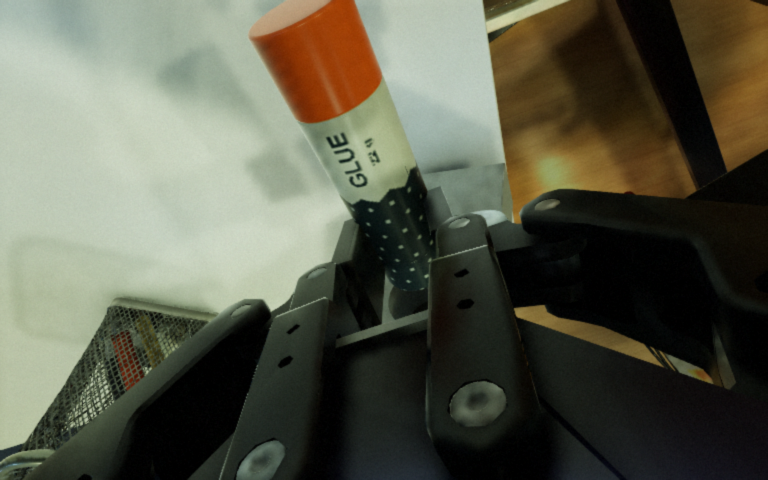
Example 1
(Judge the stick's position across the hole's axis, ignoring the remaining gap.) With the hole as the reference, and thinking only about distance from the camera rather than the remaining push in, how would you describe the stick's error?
Closer to the camera than the target
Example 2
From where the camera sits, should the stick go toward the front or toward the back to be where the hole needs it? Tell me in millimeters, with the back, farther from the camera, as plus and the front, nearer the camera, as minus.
+5 mm
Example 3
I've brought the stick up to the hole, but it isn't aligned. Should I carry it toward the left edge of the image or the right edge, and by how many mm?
The left edge, 4 mm
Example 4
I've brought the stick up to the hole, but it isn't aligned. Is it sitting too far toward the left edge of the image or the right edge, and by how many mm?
The right edge, 4 mm
